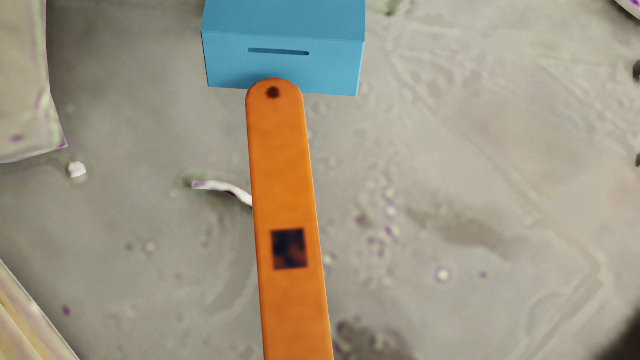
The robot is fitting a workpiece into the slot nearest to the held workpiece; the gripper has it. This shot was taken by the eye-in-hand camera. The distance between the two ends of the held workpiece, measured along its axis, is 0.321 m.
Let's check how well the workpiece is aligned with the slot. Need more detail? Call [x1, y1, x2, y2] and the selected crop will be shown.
[160, 30, 410, 280]
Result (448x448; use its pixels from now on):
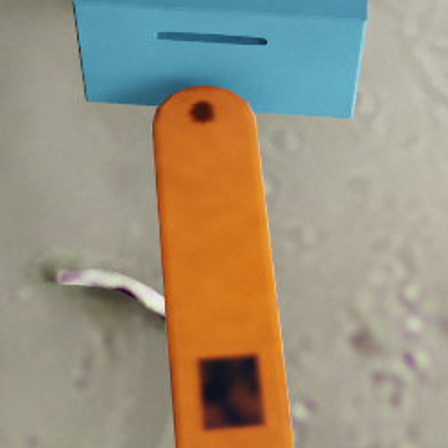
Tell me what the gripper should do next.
Tilt the workpiece's tail end 9° left and 3° closer to the camera, pivoting on its leading end. Shift the workpiece 0.9 mm right and 8.9 mm closer to the camera. Then slide it straight in.
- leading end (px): (200, 86)
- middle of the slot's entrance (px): (211, 38)
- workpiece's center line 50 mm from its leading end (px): (231, 412)
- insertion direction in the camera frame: [0.05, -0.85, 0.53]
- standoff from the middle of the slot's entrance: 1.4 mm
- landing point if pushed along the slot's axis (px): (200, 79)
